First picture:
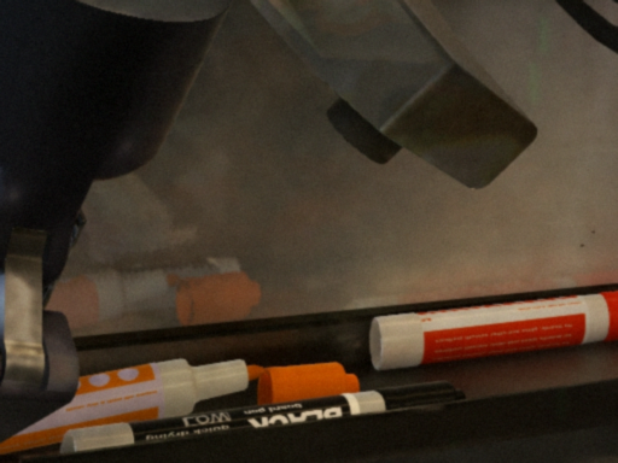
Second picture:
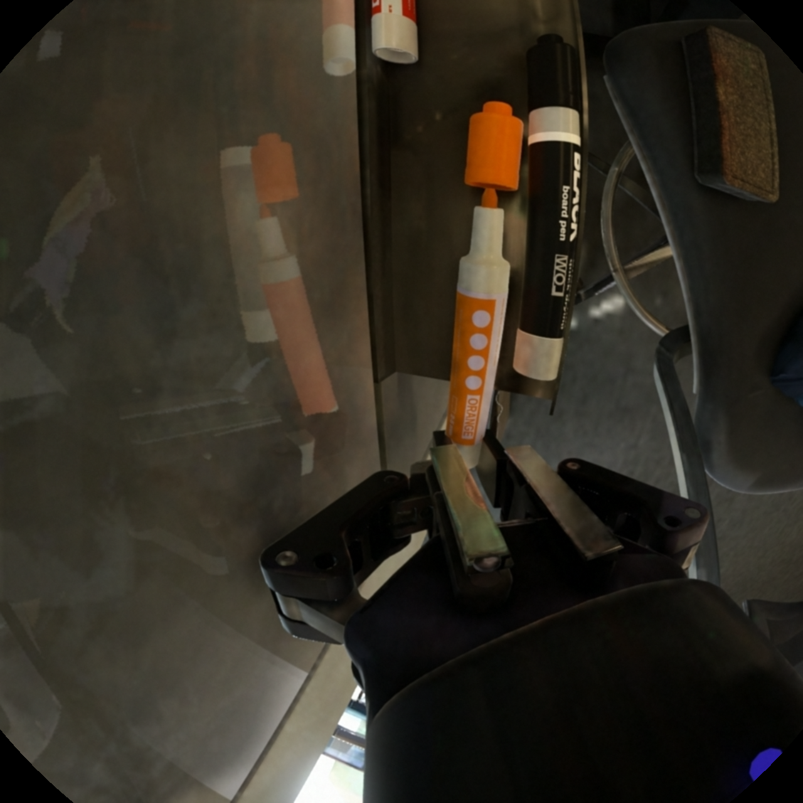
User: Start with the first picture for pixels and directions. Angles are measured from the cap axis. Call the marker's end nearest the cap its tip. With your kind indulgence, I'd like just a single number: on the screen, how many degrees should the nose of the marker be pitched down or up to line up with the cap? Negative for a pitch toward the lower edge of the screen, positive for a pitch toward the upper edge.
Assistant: -6.5°

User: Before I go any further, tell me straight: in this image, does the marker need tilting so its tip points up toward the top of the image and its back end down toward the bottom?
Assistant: No

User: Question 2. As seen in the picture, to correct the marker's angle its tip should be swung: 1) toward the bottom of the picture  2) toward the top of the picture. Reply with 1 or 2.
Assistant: 1

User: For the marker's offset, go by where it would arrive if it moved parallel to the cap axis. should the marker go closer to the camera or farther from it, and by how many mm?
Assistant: farther from the camera, 4.7 mm

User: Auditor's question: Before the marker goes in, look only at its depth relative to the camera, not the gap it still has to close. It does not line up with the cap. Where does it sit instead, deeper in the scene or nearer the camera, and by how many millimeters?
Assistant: Nearer the camera, 4.7 mm

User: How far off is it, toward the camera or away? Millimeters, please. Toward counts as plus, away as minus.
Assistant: +4.7 mm

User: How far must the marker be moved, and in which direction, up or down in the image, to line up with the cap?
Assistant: 8.1 mm down

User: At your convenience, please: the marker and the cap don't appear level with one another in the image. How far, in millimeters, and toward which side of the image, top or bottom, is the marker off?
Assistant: Toward the top, 8.1 mm

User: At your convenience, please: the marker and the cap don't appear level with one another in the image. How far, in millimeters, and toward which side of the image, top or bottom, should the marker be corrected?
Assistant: Toward the bottom, 8.1 mm
